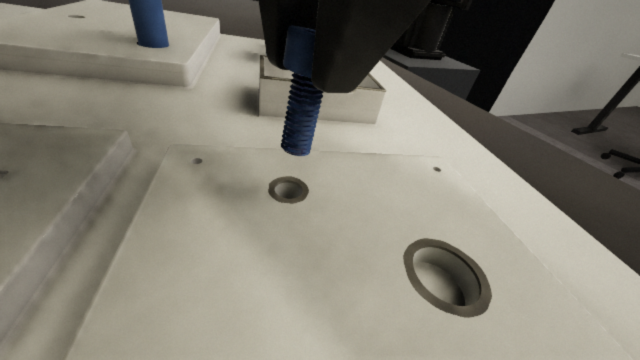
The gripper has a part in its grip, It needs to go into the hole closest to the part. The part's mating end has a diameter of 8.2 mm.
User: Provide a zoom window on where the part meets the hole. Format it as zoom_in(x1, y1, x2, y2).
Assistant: zoom_in(120, 20, 380, 280)
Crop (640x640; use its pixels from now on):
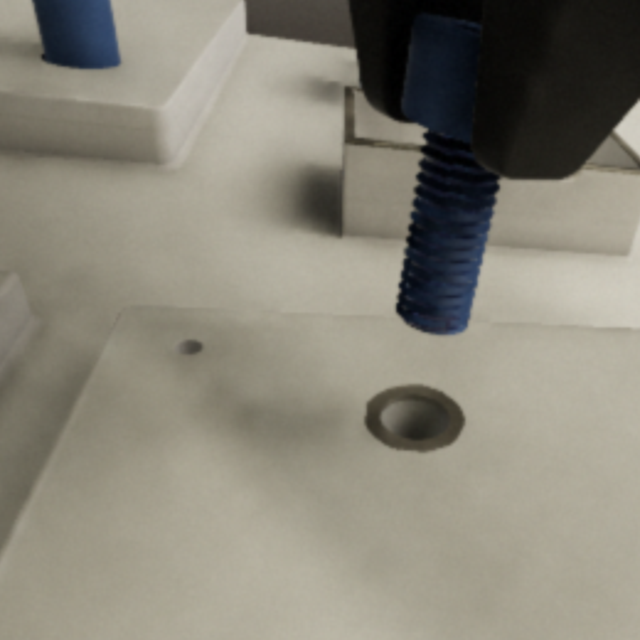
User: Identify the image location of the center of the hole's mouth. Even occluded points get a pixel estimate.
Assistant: (415, 416)
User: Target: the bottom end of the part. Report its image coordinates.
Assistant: (431, 317)
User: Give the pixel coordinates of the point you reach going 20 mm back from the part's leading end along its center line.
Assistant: (468, 130)
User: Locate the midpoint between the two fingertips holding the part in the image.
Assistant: (483, 149)
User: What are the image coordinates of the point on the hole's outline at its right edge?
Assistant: (450, 420)
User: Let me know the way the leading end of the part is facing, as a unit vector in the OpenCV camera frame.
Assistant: [-0.22, 0.82, 0.53]
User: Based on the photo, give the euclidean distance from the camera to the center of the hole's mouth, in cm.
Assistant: 8.3 cm
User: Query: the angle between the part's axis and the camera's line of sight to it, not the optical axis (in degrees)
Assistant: 63°
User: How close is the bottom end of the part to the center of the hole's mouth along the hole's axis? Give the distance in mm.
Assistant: 15.8 mm
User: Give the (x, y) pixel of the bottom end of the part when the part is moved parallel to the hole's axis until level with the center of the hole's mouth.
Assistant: (418, 425)
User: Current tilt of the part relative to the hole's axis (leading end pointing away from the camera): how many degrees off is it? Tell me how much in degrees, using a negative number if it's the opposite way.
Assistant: -4
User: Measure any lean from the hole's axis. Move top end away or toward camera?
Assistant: toward
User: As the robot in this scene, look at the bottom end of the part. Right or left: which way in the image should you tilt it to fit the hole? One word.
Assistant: right
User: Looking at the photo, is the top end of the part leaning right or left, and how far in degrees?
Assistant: Right, 4°
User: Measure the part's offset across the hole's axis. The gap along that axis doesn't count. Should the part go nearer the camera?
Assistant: No
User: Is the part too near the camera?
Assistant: Yes
